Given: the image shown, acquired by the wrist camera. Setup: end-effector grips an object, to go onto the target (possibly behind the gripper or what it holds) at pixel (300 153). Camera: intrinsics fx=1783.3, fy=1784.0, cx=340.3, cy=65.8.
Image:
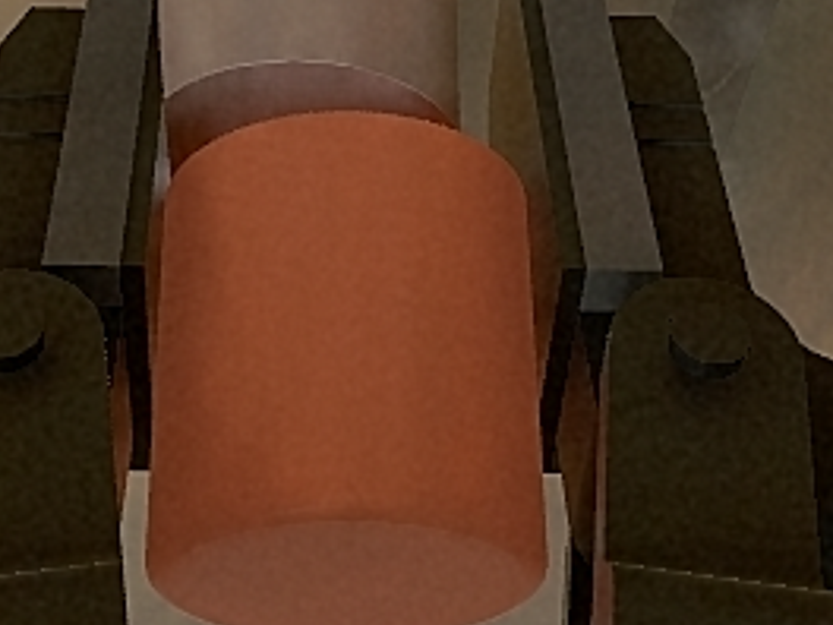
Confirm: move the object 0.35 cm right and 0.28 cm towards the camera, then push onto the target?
No. That move goes the wrong way. Move the object 0.35 cm left and 0.28 cm towards the camera. Then slide it straight on.

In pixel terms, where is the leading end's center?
[345, 209]

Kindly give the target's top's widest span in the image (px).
322 px

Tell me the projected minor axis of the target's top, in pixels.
171 px

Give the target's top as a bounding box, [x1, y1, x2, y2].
[139, 61, 461, 232]

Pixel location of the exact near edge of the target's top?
[301, 60]

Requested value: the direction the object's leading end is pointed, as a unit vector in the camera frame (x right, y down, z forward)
[0.00, -0.82, 0.57]

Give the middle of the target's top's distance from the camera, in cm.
13.3 cm

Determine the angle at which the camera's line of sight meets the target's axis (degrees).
58°

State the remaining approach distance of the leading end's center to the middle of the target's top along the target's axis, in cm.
0.31 cm

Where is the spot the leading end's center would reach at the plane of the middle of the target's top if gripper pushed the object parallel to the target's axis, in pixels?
[346, 174]
